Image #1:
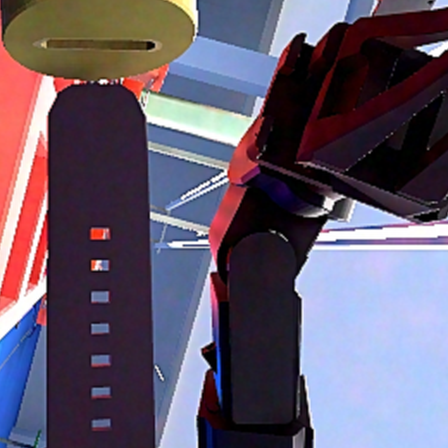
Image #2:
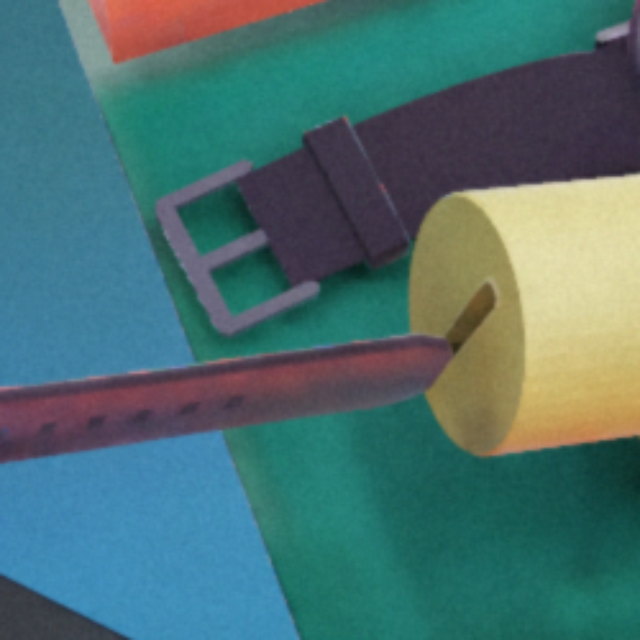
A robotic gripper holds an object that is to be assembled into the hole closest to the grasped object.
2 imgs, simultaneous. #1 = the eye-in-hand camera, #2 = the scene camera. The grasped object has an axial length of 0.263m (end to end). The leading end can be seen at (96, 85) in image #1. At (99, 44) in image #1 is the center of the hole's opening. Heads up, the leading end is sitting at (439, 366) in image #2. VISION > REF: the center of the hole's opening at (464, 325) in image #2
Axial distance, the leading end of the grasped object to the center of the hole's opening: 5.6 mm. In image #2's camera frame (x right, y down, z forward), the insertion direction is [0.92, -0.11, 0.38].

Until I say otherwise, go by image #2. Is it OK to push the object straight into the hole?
Not yet. Shift the object 5 mm toward the top of the picture and 2 mm to the far side. Then slide it straight in.
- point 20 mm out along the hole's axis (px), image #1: (103, 149)
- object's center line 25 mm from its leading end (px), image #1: (100, 208)
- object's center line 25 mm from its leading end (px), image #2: (267, 383)
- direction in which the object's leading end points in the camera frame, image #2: [0.93, -0.09, 0.37]
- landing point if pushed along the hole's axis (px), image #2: (475, 361)
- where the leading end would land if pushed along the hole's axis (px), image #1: (95, 57)
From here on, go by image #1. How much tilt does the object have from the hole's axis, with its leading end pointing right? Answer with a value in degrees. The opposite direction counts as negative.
0
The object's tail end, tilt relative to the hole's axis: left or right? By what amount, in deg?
0 deg
